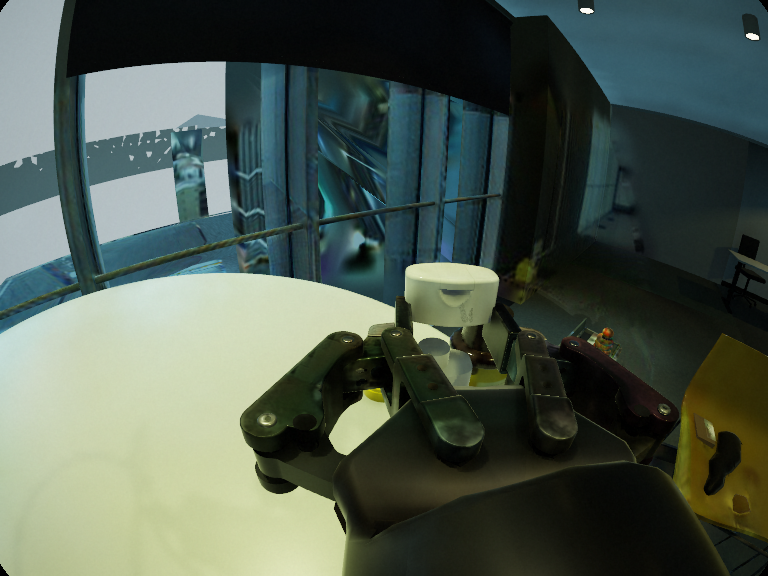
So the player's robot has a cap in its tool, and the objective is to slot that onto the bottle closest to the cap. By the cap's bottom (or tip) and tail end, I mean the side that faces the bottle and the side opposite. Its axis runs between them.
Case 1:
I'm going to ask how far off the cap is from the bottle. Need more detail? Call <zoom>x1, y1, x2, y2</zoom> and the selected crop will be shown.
<zoom>370, 250, 530, 410</zoom>
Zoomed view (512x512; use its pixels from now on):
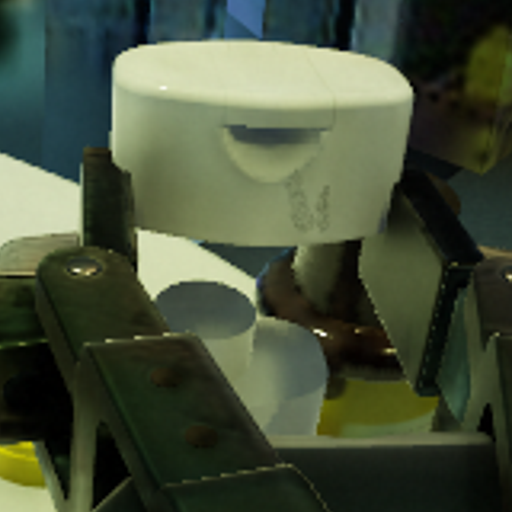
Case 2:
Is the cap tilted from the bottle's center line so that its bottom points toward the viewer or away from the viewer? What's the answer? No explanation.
toward
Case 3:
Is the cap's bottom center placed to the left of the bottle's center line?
no
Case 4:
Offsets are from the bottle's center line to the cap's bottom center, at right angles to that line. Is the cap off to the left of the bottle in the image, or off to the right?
It's off to the right.
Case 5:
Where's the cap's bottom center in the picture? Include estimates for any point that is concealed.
[251, 204]
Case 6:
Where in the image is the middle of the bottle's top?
[204, 308]
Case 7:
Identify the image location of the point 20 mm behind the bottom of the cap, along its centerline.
[263, 87]
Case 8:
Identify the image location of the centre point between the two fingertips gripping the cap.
[245, 207]
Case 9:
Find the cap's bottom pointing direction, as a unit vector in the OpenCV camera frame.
[-0.02, 0.93, 0.36]
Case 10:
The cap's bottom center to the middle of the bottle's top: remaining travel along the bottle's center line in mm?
21.1 mm
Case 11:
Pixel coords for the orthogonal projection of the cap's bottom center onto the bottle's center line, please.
[216, 200]
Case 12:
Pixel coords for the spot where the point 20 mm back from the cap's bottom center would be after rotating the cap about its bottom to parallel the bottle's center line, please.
[263, 90]
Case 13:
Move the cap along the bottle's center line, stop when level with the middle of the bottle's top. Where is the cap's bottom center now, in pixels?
[237, 311]
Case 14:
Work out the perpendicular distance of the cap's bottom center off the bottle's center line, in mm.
5.7 mm
